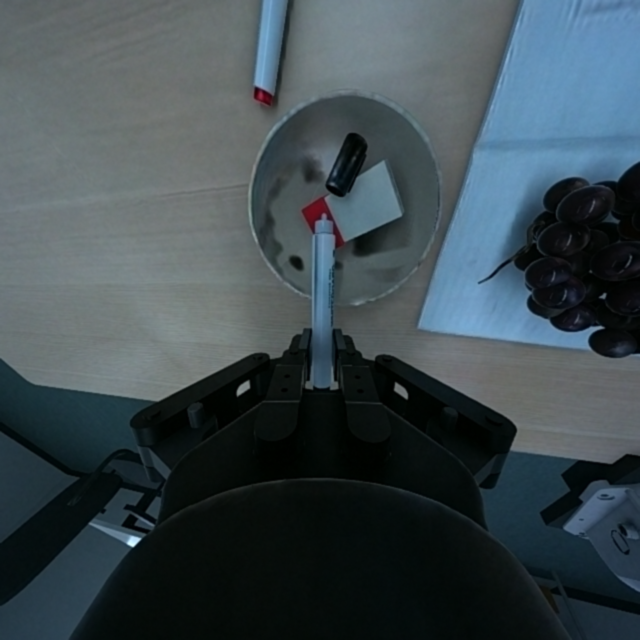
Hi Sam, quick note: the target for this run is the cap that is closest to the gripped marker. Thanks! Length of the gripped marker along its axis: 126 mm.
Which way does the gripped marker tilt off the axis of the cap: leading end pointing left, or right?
Left
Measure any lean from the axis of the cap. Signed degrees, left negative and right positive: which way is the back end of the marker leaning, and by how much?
+25°
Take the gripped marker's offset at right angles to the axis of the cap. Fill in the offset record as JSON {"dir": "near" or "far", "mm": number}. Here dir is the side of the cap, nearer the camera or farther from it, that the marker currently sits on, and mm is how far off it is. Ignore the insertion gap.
{"dir": "near", "mm": 5.0}
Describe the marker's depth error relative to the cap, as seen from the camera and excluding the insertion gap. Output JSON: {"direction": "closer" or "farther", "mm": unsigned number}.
{"direction": "closer", "mm": 5.0}
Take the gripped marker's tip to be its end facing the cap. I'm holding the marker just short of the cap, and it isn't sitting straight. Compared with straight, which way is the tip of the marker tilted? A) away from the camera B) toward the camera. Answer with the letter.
A
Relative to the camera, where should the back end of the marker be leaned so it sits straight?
Away from the camera
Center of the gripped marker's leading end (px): (324,213)
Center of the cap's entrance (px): (334,191)
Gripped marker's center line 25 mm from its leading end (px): (323,253)
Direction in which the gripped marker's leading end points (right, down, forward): [0.01, -0.98, -0.22]
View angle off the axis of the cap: 73°
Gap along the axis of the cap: 15.9 mm
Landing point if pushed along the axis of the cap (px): (335,188)
